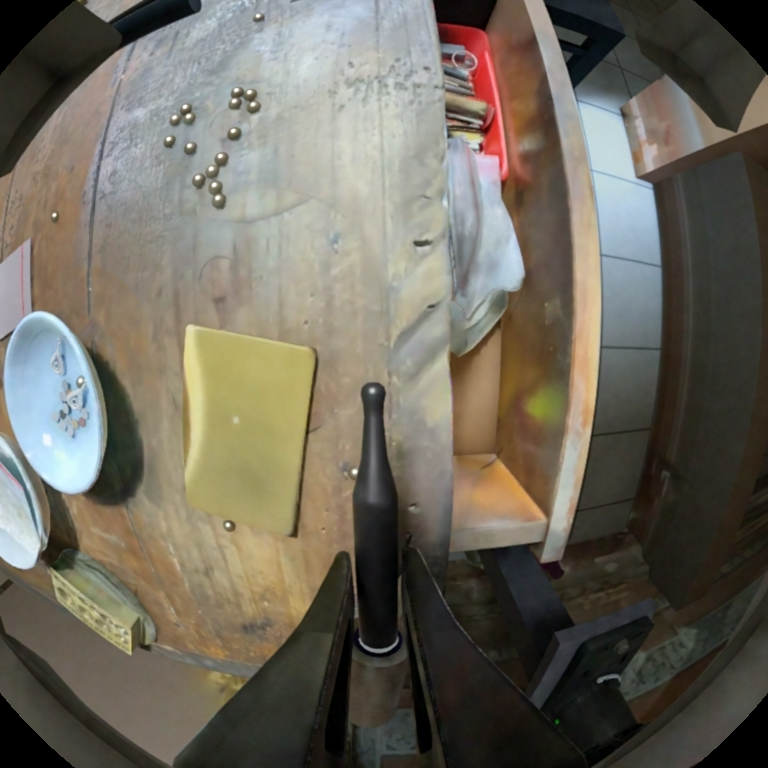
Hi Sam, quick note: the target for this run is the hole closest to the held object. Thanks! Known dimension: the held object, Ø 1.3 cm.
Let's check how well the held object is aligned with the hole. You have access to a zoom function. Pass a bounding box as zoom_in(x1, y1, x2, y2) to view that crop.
zoom_in(300, 510, 470, 680)
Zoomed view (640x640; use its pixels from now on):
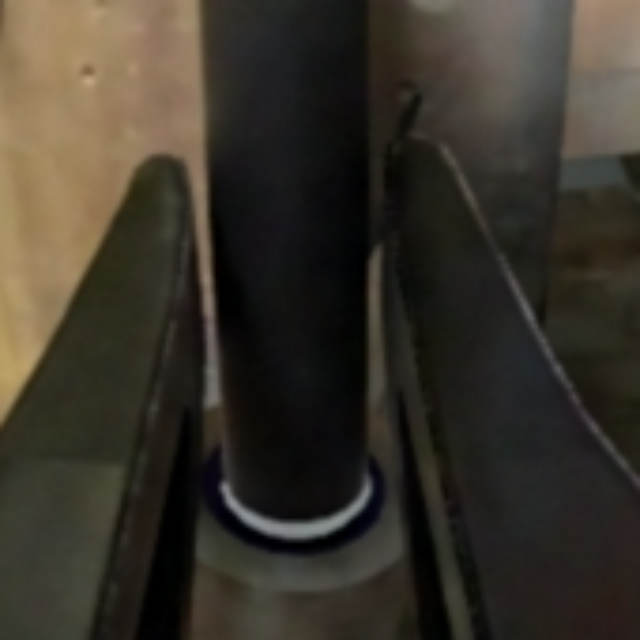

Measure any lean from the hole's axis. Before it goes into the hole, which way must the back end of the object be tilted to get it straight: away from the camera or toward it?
The back end must be tilted 7° toward the camera.

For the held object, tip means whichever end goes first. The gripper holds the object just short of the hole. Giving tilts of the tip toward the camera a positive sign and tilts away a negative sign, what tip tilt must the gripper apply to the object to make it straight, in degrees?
-7°

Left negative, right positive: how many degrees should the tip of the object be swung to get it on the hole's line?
-6°

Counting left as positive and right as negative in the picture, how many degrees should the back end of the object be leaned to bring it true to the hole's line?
-6°

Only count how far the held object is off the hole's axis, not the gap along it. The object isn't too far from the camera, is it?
No, it isn't.

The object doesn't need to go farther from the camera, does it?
Yes, it does.
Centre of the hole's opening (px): [294, 484]
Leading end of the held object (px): [297, 500]
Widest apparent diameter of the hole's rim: 168 px
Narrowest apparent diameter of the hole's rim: 123 px
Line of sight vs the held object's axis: 43°
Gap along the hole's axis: 2 mm
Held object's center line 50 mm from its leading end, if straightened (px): [350, 94]
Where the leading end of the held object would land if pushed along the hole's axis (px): [296, 509]
